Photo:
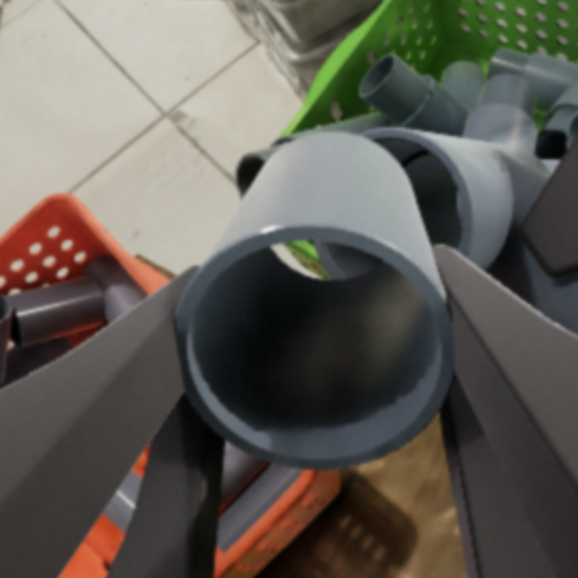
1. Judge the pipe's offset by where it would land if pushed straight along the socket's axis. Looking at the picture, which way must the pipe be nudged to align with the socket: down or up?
Down

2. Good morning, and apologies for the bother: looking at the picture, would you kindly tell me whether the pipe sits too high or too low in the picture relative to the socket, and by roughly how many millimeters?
Too high, by 2.3 mm

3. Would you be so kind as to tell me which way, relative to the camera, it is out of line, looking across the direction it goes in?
Away from the camera

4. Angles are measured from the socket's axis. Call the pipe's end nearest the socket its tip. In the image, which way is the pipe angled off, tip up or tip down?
Tip up

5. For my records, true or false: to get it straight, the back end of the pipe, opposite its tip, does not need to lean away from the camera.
False

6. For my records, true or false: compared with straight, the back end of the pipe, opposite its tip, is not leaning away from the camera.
True

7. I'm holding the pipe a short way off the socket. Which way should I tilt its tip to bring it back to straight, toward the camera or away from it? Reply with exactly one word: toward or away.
toward
